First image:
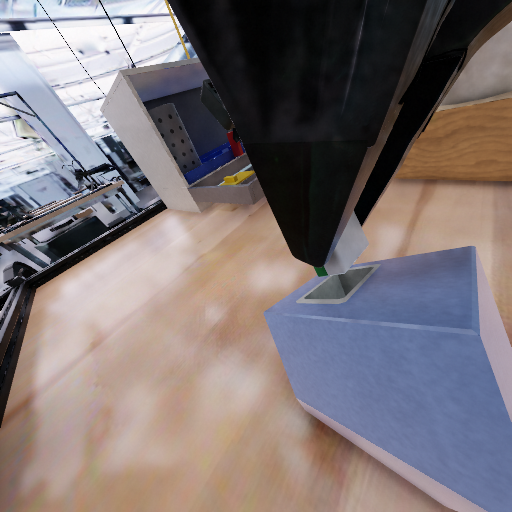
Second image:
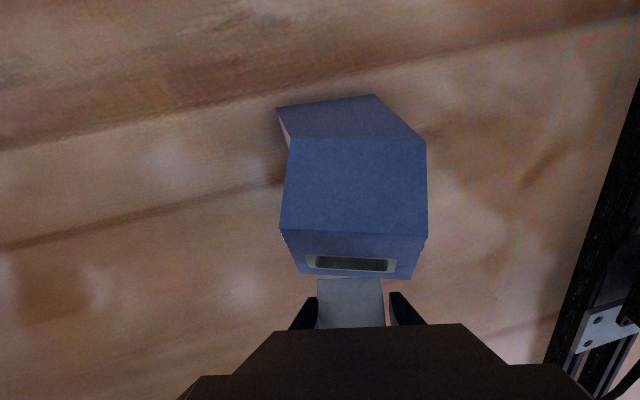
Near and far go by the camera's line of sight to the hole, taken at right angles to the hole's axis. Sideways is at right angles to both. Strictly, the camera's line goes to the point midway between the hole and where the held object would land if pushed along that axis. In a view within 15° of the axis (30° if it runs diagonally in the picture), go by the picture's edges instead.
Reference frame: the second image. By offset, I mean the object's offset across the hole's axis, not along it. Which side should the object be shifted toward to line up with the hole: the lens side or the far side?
the far side

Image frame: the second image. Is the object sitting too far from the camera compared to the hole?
No

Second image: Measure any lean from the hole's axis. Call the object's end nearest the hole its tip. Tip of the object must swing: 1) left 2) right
2

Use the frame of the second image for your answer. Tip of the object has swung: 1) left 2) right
1

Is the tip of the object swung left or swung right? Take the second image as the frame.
It's swung left.
